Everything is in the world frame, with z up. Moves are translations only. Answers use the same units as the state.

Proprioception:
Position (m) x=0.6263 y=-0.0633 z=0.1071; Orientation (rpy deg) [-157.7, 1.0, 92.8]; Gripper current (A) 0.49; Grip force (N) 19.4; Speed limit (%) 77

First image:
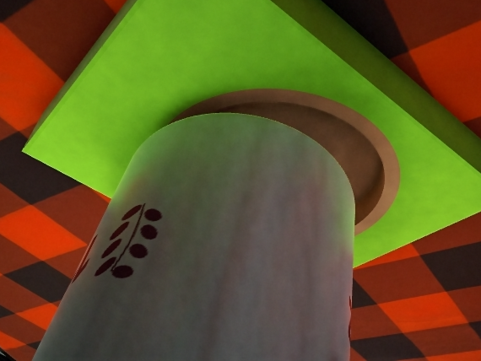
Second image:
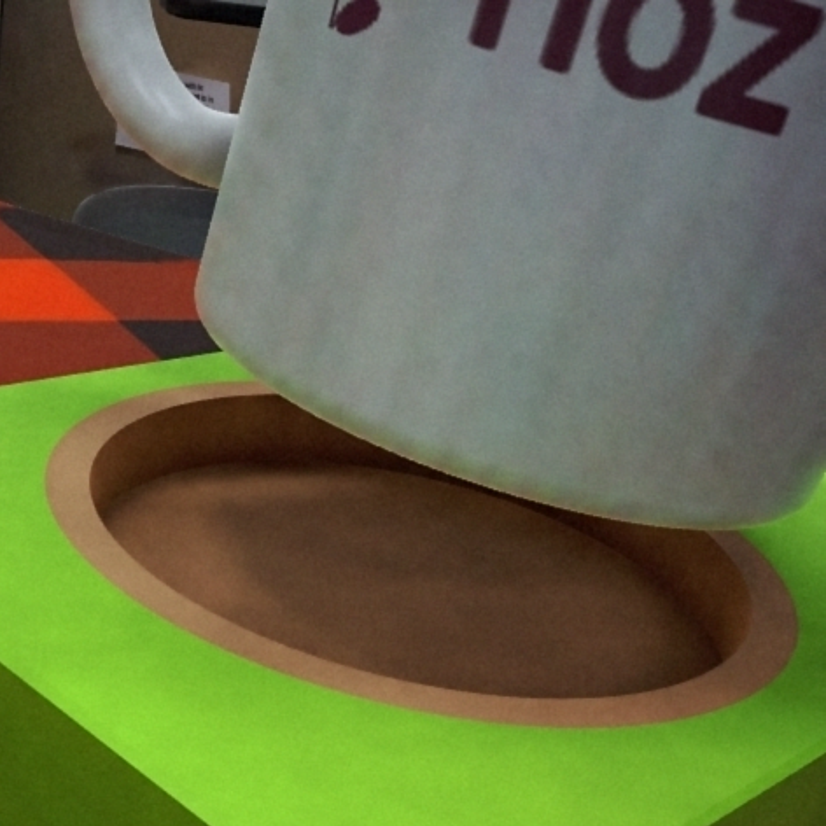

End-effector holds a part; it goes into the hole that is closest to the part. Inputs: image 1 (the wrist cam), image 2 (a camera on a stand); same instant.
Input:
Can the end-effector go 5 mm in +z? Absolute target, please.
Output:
x=0.6263 y=-0.0633 z=0.1121
